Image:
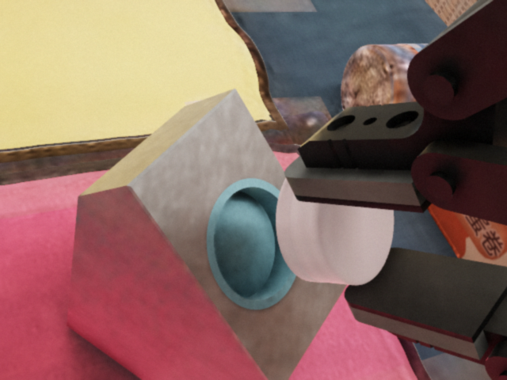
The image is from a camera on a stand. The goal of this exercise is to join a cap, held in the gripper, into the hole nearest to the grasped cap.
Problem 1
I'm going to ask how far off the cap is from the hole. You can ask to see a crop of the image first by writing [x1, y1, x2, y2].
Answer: [130, 130, 380, 380]
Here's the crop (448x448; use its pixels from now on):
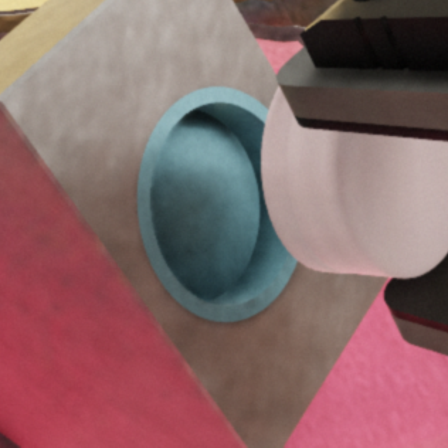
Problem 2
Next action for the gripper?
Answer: Swing the cap's back end 6 deg up in the image and 4 deg towards the camera, pivoting on its leading end. Move the cap 5.2 mm down in the image and 4.0 mm away from the camera. Then guide it straight in.
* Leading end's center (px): (331, 160)
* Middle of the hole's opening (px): (227, 202)
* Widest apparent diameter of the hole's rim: 203 px
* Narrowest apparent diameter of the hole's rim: 144 px
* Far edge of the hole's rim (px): (295, 195)
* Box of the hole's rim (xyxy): [150, 102, 295, 305]
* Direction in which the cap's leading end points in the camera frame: [-0.74, 0.02, 0.67]
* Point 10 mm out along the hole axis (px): (271, 199)
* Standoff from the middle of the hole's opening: 26.6 mm
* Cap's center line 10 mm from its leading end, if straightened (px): (385, 154)
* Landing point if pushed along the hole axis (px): (207, 173)
